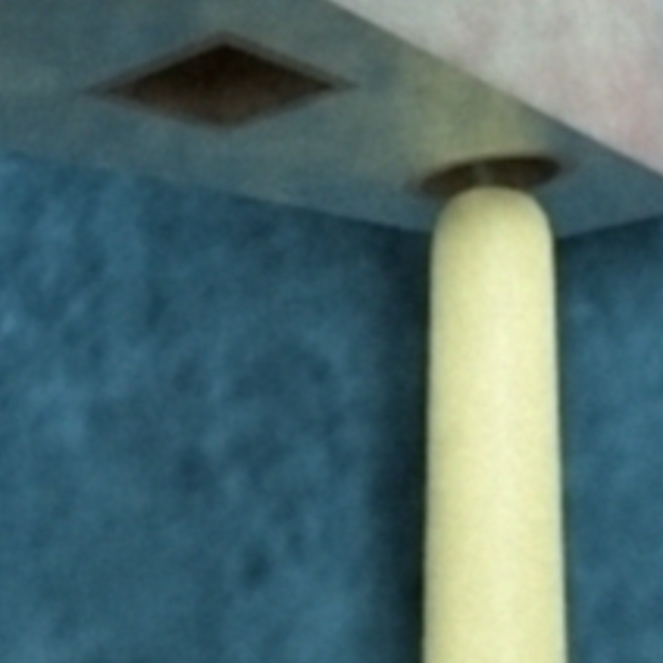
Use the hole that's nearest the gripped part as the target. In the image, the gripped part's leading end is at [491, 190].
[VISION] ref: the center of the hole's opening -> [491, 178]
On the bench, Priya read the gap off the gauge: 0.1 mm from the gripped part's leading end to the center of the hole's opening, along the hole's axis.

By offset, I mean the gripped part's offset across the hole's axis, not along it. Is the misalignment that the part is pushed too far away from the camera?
Yes

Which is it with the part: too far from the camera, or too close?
Too far from the camera, 5 mm.

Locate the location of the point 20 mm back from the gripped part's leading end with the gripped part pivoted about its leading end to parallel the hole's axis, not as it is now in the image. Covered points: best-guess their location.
[516, 370]

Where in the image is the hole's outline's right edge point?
[563, 168]

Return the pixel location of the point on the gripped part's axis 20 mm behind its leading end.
[493, 371]

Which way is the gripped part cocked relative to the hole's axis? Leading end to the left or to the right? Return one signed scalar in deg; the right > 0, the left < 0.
7

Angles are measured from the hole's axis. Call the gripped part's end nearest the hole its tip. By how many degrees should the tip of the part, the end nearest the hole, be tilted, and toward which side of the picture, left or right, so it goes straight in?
7° to the left

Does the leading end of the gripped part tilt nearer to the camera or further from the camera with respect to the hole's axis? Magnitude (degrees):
0°
